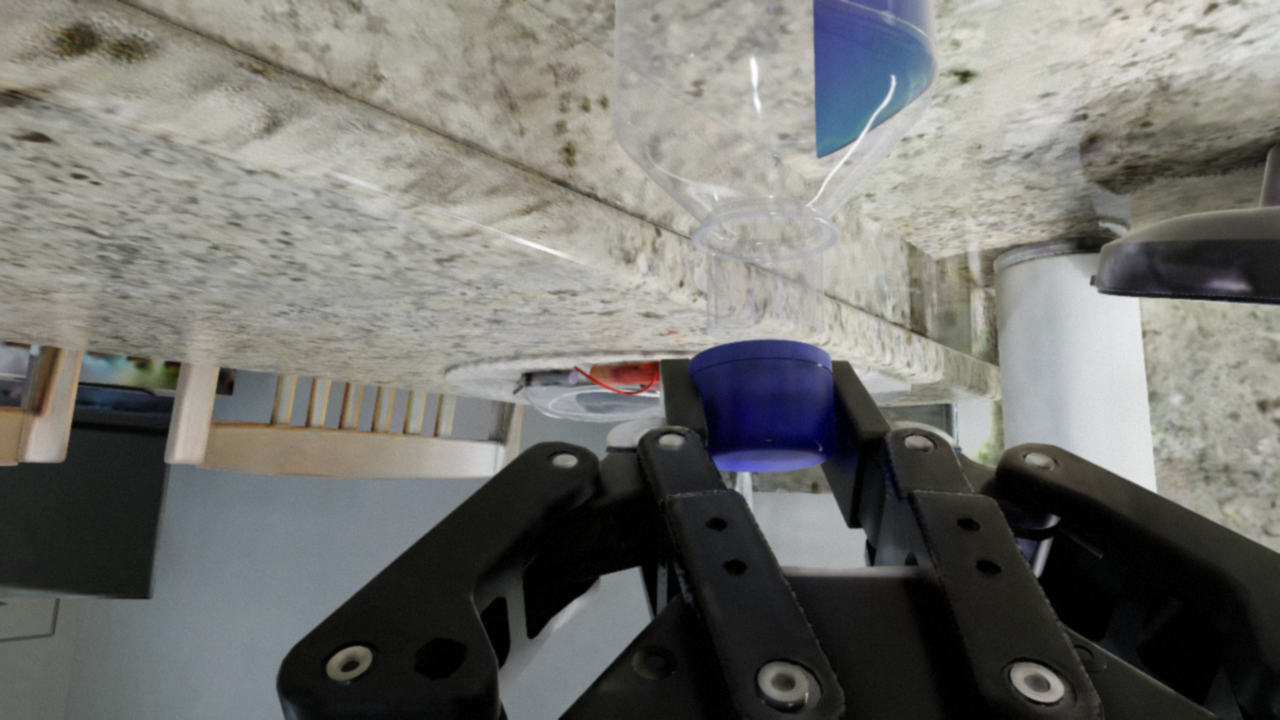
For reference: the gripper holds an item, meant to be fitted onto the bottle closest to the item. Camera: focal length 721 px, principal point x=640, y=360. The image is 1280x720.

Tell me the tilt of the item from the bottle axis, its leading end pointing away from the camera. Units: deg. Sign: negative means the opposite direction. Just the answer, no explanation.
+9.0
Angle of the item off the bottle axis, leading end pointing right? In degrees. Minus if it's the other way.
-2.7
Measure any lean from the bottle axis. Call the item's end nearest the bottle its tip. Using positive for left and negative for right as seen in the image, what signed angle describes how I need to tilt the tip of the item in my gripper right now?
-2.7°
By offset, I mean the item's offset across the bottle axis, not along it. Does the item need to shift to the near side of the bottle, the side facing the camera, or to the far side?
near
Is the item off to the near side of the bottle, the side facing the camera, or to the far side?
far
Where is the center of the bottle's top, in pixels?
x=764, y=331
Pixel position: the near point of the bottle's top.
x=765, y=318
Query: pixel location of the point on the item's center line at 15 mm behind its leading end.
x=761, y=429
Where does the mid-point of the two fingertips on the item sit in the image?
x=748, y=395
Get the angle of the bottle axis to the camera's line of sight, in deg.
78.0
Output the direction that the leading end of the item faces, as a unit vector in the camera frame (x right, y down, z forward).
[0.00, -0.95, 0.33]
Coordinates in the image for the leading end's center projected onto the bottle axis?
x=765, y=359
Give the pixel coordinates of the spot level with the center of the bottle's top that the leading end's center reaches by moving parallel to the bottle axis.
x=758, y=335
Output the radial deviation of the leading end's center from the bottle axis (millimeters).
4.8
